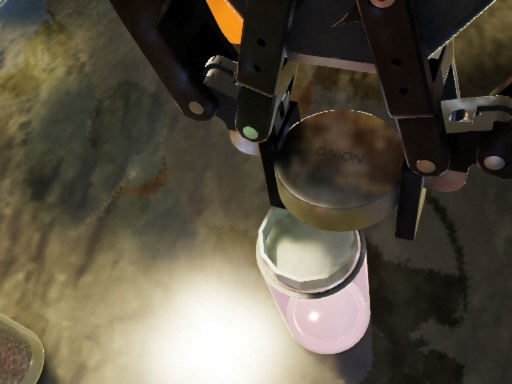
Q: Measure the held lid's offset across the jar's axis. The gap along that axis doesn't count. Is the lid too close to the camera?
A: No.
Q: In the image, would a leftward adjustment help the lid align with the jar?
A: Yes
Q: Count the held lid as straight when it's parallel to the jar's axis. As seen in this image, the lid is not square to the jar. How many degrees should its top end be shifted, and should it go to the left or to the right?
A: 3 degrees, to the left
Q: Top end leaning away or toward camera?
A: away
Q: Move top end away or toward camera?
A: toward
